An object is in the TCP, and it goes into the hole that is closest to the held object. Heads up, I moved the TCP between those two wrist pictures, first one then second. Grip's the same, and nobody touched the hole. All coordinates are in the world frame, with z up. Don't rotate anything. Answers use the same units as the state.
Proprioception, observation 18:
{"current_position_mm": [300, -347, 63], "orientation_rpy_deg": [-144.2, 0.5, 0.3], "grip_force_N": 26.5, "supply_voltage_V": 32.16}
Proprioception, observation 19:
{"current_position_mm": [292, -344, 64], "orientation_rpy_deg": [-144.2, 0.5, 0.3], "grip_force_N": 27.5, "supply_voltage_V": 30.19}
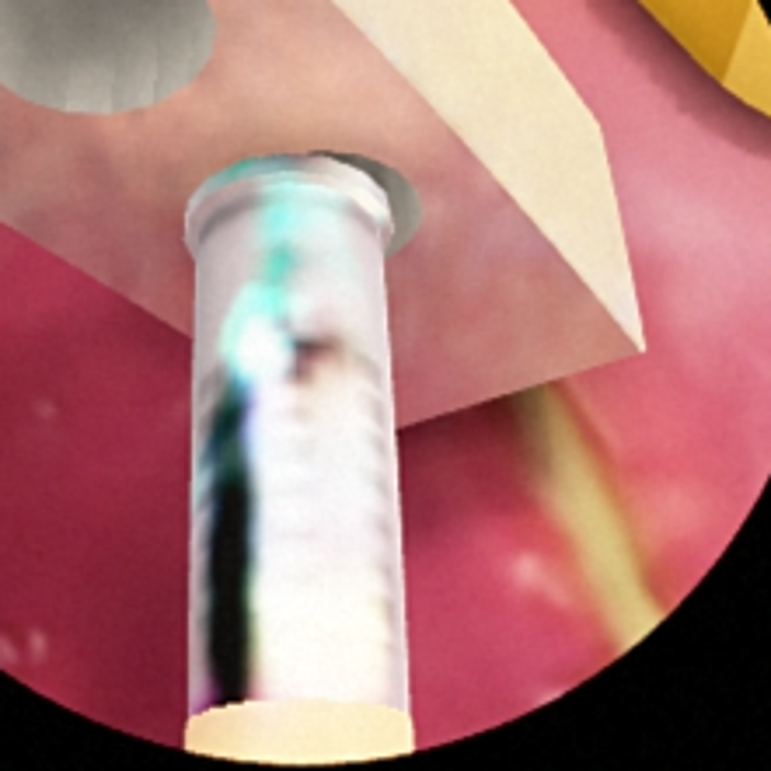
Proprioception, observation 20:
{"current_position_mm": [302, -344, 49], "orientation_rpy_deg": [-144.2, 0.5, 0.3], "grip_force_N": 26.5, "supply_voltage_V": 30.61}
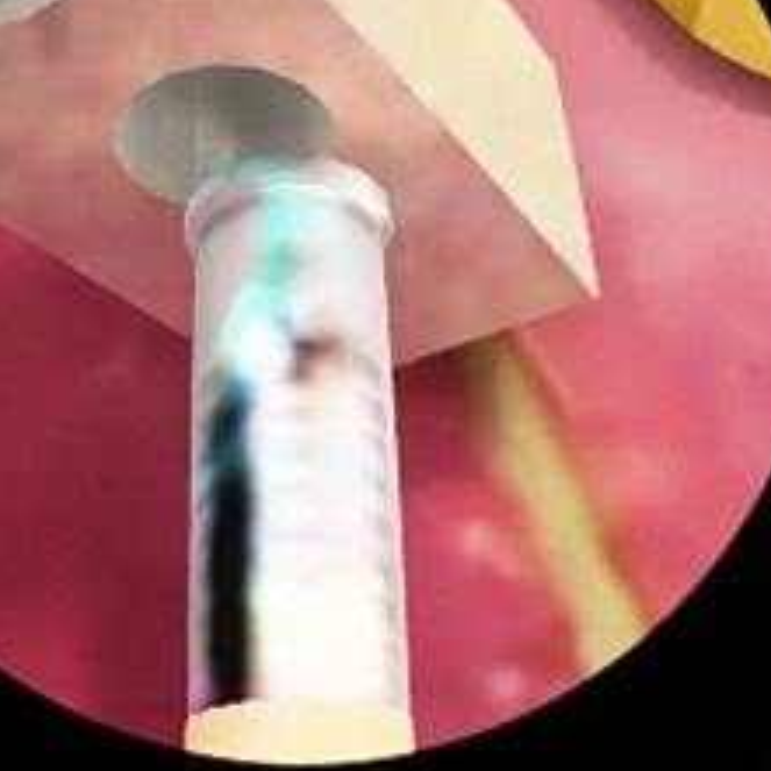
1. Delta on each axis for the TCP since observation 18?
[2, 3, -14]
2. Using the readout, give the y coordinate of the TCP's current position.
-344 mm
